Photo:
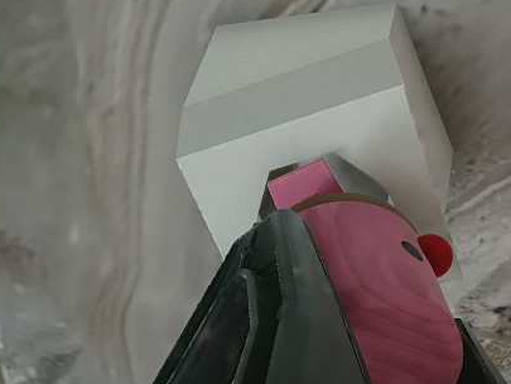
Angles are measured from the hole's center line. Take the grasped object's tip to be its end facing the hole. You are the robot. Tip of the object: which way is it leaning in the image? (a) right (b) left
b
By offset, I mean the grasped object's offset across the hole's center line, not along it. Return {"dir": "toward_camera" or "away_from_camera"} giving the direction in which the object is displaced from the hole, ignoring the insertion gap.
{"dir": "toward_camera"}
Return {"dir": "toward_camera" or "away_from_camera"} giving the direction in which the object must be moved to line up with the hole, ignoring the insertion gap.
{"dir": "away_from_camera"}
